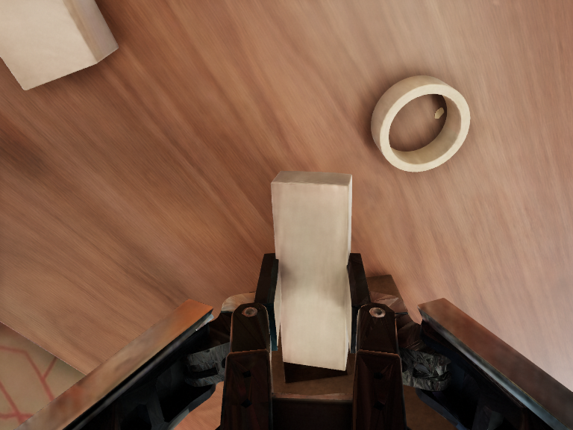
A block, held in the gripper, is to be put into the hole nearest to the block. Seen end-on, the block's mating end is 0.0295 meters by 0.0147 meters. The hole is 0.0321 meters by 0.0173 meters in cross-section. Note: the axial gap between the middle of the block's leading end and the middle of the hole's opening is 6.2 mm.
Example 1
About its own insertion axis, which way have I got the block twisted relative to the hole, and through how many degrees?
Clockwise, through 18.3 degrees.

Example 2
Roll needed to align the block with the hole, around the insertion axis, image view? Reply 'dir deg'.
ccw 18.3

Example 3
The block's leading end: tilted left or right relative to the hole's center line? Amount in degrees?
Left, 1.3°

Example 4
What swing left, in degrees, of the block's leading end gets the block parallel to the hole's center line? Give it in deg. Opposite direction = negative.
-1.3

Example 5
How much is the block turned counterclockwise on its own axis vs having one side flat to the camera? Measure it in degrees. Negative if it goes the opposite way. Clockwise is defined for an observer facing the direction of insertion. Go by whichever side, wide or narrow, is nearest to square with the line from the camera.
-10.9

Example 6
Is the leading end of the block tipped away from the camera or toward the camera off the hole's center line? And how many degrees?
Toward, 8.8°

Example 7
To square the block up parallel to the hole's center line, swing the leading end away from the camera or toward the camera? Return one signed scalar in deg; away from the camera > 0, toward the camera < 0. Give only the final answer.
8.8

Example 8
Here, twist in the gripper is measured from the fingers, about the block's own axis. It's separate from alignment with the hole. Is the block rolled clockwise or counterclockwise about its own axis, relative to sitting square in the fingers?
Clockwise
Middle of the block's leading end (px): [316, 355]
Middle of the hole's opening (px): [315, 363]
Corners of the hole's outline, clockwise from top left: [281, 352], [344, 344], [352, 374], [284, 383]
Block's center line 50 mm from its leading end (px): [313, 265]
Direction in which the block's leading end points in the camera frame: [0.06, 0.91, 0.42]
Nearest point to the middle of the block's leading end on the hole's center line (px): [315, 355]
